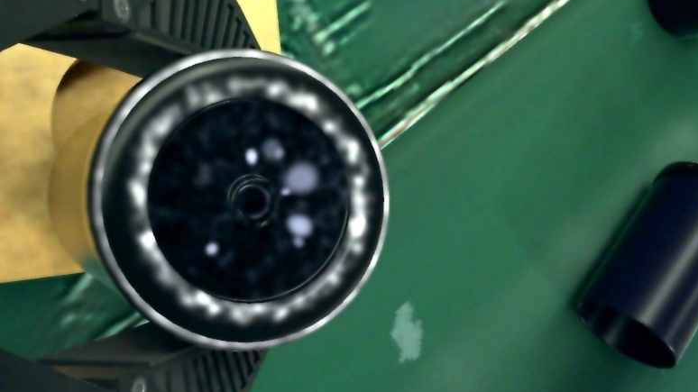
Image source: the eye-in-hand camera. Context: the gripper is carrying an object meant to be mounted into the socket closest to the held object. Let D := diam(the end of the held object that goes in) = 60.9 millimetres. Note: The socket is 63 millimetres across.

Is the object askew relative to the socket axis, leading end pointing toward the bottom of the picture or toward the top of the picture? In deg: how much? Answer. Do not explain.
1° down
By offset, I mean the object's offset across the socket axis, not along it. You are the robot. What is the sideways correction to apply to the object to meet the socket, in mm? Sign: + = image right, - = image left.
+3.5 mm
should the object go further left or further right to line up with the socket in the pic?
further right
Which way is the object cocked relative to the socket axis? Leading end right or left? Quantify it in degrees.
1° left
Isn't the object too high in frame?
No
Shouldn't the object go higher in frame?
Yes
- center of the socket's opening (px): [160, 130]
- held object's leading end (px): [156, 199]
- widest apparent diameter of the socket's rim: 209 px
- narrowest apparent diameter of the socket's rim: 190 px
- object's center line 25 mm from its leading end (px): [174, 199]
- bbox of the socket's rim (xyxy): [50, 31, 255, 225]
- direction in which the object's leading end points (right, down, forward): [-0.57, -0.06, 0.82]
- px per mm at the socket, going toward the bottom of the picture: 3.1
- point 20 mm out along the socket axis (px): [174, 126]
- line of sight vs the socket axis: 12°
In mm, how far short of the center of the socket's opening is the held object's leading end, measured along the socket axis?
Can't tell exactly when looking along the axis: about 0 to 16 mm. A side view would settle it.
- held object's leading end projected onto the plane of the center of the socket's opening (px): [151, 198]
